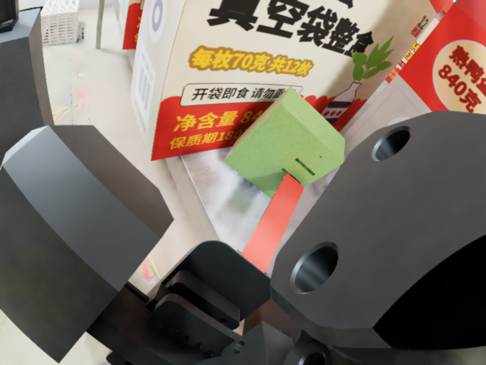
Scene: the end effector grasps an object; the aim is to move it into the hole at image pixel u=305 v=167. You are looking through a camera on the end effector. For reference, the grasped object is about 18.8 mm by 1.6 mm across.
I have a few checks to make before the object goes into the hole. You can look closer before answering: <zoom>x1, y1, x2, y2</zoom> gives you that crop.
<zoom>250, 140, 380, 270</zoom>
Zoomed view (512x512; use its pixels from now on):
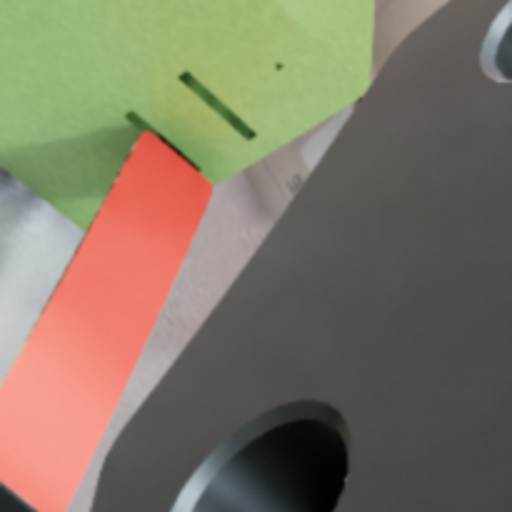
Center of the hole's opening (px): [218, 106]
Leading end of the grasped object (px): [178, 159]
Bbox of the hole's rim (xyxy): [177, 70, 257, 141]
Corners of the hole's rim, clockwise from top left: [177, 77], [186, 70], [257, 135], [248, 141]
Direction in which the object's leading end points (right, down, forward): [0.45, -0.63, 0.63]
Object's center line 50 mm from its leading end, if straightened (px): [115, 360]
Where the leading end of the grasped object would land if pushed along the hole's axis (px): [182, 146]
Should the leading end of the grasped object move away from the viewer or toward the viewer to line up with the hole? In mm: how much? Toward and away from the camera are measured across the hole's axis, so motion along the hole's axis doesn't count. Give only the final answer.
Toward, 12.8 mm
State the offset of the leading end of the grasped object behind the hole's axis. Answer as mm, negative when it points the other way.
12.8
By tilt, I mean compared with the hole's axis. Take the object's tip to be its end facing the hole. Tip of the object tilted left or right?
Right
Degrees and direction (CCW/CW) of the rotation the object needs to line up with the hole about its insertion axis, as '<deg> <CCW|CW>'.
5.5 CW
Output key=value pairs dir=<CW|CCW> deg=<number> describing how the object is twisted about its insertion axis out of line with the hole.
dir=CCW deg=5.5
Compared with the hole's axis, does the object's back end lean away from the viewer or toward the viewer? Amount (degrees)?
Toward, 0.6°
